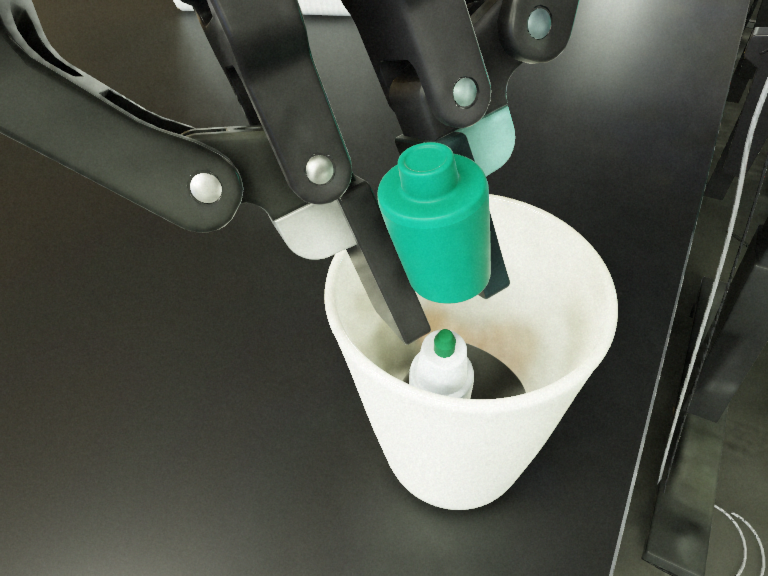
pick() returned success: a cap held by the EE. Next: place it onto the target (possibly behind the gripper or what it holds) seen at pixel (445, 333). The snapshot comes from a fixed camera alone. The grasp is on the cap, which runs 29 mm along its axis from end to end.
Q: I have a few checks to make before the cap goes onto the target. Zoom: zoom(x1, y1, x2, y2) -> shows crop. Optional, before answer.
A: zoom(330, 120, 590, 380)
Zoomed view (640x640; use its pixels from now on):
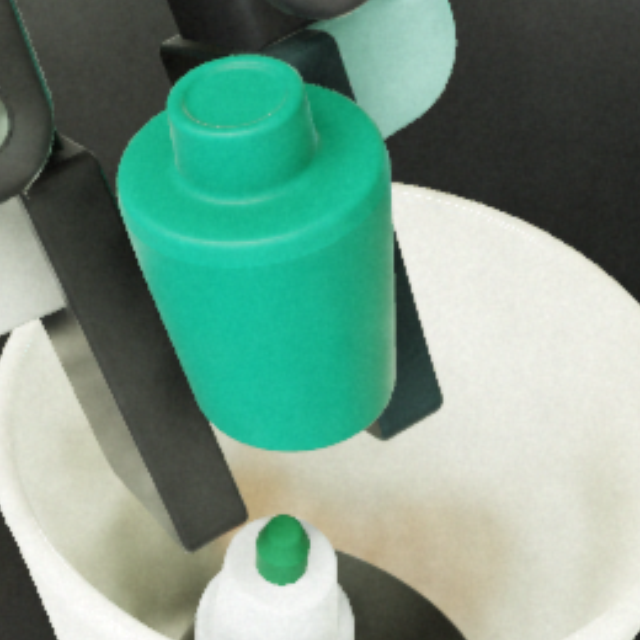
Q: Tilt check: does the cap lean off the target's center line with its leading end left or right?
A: right
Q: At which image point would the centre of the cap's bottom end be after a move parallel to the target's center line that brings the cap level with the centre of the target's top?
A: [289, 523]
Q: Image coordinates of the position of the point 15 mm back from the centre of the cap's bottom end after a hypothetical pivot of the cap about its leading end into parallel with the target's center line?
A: [296, 241]
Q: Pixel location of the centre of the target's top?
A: [283, 526]
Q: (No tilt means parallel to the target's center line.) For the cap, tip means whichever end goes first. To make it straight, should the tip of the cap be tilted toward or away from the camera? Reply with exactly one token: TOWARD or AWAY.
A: TOWARD
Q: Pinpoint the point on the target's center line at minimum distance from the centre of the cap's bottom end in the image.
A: [286, 383]
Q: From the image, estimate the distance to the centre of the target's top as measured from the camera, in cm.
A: 11.9 cm
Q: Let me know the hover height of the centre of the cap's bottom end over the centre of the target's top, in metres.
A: 0.020
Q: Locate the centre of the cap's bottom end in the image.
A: [292, 380]
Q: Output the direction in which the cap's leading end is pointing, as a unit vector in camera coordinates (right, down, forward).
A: [0.22, 0.63, 0.74]
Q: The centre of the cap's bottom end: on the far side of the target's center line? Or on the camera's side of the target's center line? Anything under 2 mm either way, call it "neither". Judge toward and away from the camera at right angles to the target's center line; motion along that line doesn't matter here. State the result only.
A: neither
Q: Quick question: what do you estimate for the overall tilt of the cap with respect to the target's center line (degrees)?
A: 8
